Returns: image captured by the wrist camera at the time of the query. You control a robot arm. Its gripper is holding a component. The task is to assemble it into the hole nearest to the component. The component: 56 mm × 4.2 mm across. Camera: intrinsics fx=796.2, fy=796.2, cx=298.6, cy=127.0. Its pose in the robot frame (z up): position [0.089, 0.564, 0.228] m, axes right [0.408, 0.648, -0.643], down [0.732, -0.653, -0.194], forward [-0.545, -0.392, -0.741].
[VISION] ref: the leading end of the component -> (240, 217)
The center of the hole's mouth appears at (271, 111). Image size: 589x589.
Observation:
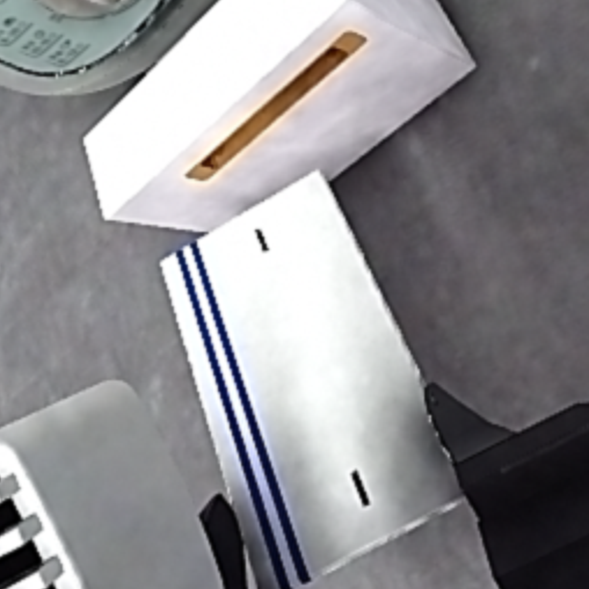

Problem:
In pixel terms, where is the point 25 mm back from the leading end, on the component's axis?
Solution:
(267, 287)
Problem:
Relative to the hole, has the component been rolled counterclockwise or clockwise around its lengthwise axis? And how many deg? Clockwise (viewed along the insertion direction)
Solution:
21° clockwise
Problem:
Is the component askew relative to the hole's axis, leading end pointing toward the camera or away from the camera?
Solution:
Away
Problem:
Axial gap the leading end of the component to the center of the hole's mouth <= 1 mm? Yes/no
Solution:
No
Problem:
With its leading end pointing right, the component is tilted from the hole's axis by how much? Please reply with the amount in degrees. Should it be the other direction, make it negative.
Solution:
-1
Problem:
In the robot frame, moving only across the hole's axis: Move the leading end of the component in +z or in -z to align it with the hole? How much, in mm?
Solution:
1.0 mm -z
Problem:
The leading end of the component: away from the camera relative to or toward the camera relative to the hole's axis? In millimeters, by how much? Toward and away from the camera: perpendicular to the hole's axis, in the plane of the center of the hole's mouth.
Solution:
12.8 mm away
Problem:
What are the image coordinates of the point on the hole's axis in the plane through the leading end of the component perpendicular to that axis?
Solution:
(296, 174)
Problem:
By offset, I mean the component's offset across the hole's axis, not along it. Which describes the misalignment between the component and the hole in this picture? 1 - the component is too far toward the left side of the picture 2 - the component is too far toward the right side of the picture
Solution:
1
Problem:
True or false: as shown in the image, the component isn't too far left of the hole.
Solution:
False
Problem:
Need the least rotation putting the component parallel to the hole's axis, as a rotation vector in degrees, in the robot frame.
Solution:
[0, 5, -5]
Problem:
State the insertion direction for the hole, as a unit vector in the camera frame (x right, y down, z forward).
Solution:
[-0.34, -0.79, 0.50]
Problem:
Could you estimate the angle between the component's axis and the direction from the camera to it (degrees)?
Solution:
57
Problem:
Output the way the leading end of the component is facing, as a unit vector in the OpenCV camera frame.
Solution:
[-0.35, -0.72, 0.61]
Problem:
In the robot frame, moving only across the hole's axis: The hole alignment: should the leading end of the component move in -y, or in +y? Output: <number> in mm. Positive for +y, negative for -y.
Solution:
23.6
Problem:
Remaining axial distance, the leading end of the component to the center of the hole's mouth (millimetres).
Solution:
22.8 mm
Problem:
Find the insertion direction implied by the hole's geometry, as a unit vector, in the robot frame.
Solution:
[-1.00, 0.10, 0.00]
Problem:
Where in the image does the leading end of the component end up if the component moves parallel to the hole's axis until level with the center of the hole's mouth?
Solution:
(218, 155)
